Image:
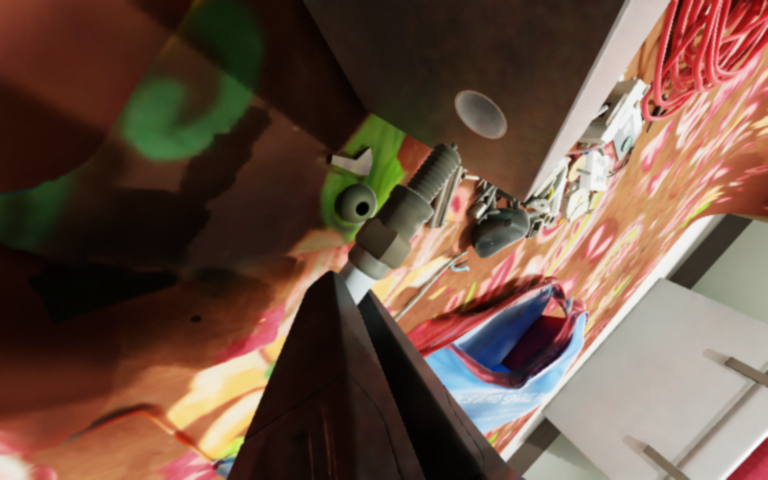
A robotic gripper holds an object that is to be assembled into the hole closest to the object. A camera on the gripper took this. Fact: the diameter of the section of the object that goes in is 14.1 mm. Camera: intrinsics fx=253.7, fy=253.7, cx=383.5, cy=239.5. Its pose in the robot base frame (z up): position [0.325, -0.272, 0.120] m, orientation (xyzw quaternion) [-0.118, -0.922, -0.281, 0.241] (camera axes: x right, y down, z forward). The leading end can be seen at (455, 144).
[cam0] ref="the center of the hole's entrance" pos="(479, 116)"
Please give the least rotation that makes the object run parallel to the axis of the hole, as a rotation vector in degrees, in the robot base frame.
[-3, 3, 0]

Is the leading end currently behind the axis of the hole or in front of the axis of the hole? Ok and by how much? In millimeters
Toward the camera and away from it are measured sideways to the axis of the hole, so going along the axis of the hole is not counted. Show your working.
Leading end at (455, 144), hole at (479, 116)
Gap along the axis ≈ 7.9 mm
Pushed straight in, it lands at (472, 123)
Its miss has a component of 10.5 px away from the viewer
Scale that way ≈ 1.91 px/mm
Offset = 10.5 / 1.91 = 5.5 mm
Final answer: Behind, 5.5 mm

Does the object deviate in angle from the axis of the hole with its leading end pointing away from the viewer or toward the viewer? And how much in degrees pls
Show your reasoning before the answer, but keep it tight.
If it were straight, the object would be seen about 67° from end-on
It's seen about 65° from end-on
Its rear end leans 67 - 65 = 2° toward the viewer, so its leading end points away from the viewer
Final answer: Away, 2°

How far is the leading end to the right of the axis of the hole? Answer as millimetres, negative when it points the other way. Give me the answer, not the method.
-0.2

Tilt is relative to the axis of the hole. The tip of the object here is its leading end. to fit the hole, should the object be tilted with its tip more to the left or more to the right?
right

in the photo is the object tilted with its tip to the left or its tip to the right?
left

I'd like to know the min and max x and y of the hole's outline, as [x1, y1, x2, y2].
[456, 92, 504, 136]

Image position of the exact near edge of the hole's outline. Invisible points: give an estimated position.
(490, 102)

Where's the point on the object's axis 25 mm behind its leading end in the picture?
(405, 211)

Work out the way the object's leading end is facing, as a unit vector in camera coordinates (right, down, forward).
[0.59, -0.81, 0.01]

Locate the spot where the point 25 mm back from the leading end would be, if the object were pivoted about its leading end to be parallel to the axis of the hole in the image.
(401, 209)
